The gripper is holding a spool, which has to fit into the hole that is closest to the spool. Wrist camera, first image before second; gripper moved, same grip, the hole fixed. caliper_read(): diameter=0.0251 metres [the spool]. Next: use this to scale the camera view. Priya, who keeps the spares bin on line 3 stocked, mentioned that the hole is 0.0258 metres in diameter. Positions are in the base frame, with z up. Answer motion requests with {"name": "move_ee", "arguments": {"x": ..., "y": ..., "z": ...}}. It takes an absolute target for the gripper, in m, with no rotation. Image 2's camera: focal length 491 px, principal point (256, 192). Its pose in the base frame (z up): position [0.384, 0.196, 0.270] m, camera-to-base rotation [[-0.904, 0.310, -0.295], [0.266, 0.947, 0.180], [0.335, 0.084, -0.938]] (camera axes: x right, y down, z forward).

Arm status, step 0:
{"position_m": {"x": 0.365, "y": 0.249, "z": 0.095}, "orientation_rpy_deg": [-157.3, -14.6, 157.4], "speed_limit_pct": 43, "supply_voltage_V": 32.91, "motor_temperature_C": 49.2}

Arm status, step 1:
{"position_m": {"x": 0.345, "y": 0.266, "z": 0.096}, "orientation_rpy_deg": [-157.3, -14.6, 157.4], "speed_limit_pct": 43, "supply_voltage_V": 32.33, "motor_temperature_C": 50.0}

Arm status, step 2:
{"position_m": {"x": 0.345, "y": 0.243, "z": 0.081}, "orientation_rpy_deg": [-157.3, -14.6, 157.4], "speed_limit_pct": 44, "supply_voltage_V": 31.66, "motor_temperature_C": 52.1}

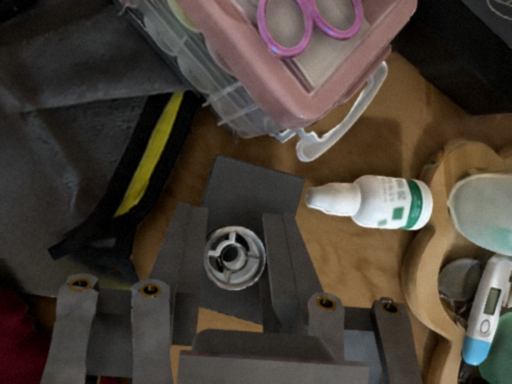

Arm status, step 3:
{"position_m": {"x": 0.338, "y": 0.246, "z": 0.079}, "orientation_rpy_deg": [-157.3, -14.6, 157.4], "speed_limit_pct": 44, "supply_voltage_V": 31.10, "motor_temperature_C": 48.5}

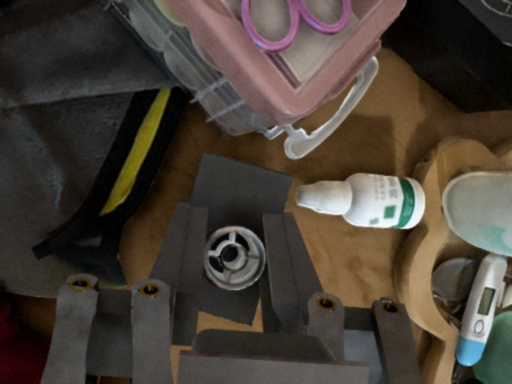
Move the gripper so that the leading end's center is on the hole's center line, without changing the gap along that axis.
{"name": "move_ee", "arguments": {"x": 0.341, "y": 0.249, "z": 0.079}}
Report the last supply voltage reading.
31.10 V
